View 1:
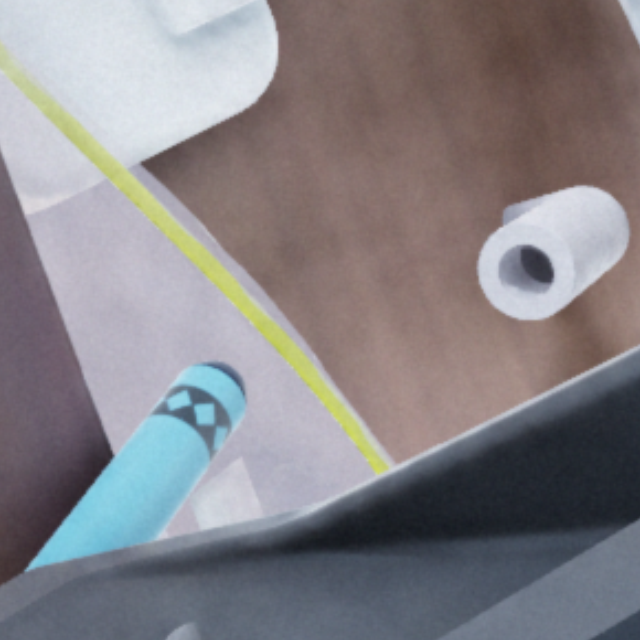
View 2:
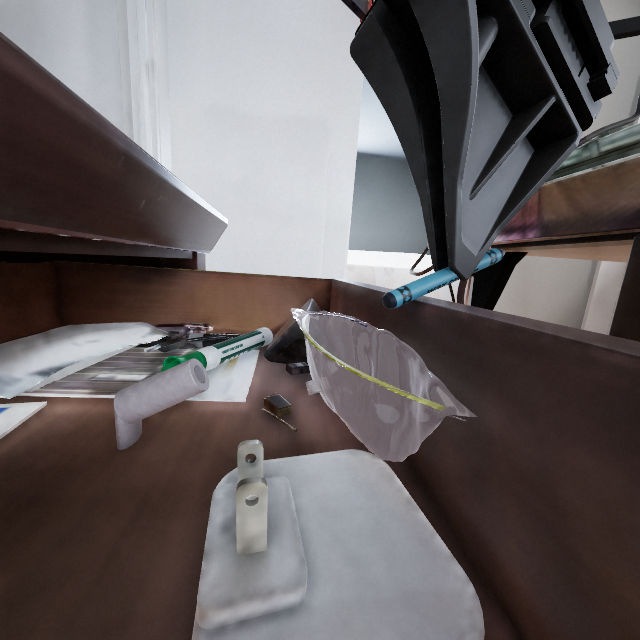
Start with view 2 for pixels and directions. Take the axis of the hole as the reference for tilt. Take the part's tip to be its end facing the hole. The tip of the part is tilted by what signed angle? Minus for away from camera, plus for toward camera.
+19°
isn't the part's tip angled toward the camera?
yes
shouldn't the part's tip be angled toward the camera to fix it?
no
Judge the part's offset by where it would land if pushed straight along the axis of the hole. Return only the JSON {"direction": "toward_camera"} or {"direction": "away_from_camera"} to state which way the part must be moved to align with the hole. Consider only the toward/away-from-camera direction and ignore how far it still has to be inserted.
{"direction": "away_from_camera"}
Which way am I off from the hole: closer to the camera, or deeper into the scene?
Closer to the camera.
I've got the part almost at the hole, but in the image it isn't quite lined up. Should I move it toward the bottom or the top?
top
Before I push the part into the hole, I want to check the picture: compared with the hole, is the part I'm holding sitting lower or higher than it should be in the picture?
lower
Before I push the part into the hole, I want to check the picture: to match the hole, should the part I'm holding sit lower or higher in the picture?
higher
